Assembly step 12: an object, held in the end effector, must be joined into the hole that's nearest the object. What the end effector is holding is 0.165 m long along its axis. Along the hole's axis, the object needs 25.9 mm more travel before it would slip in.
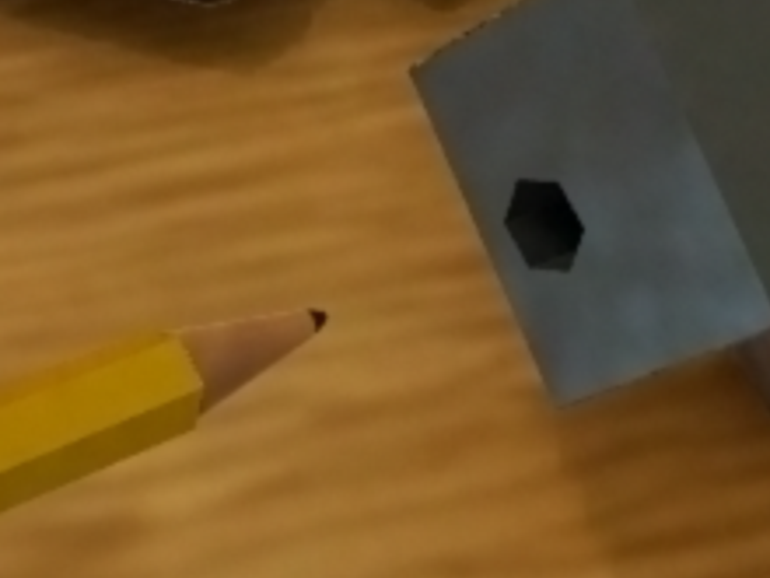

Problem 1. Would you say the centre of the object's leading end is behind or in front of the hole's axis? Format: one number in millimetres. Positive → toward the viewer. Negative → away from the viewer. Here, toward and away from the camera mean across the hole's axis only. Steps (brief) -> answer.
Leading end at [324, 316], hole at [543, 225]
Gap along the axis ≈ 25.9 mm
Pushed straight in, it lands at [557, 228]
Its miss has a component of 12.5 px toward the viewer
Scale that way ≈ 8.93 px/mm
Offset = 12.5 / 8.93 = 1.4 mm
Answer: 1.4
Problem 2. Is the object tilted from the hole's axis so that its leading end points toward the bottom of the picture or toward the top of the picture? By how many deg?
up, 1°
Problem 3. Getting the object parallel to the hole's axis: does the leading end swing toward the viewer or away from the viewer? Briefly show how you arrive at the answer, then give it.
If it were straight, the object would be seen about 51° from end-on
It's seen about 53° from end-on
Its back end leans 53 - 51 = 2° away from the viewer, so its leading end points toward the viewer
Answer: away
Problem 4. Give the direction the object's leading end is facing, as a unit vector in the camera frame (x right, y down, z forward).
[0.77, -0.24, 0.59]
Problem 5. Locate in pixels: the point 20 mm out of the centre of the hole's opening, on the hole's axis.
[368, 291]
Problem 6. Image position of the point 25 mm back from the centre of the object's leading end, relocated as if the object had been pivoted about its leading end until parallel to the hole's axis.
[50, 419]
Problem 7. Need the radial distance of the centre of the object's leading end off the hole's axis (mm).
1.5 mm
